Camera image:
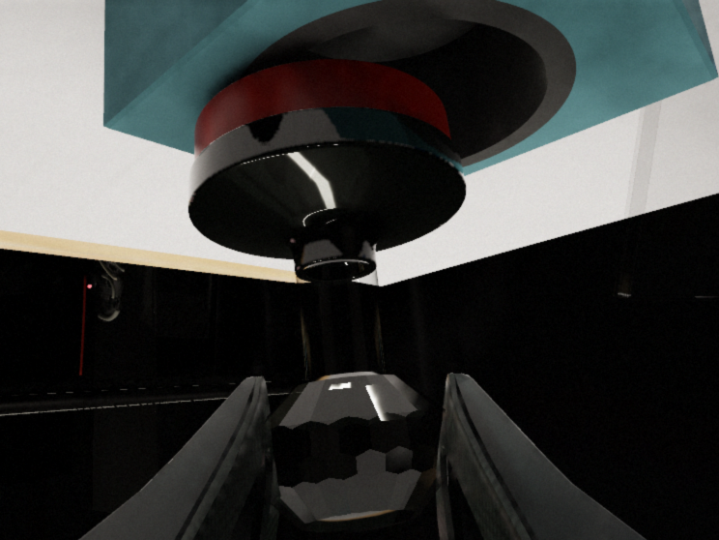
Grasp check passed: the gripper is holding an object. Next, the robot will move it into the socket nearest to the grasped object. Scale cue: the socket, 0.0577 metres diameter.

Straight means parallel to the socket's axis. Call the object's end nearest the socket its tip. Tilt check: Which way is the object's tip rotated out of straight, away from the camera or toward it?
The tip is rotated 4° away from the camera.

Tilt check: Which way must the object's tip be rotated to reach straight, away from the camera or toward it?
The tip must be rotated 4° toward the camera.

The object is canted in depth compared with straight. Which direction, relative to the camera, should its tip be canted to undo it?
Toward the camera

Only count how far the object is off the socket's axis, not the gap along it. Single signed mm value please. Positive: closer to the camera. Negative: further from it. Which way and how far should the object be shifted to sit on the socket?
-2

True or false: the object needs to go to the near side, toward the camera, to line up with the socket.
False

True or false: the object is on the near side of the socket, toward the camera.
True

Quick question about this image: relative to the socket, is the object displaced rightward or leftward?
It's displaced leftward.

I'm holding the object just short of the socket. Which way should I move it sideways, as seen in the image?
Right.

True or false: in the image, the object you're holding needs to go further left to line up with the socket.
False
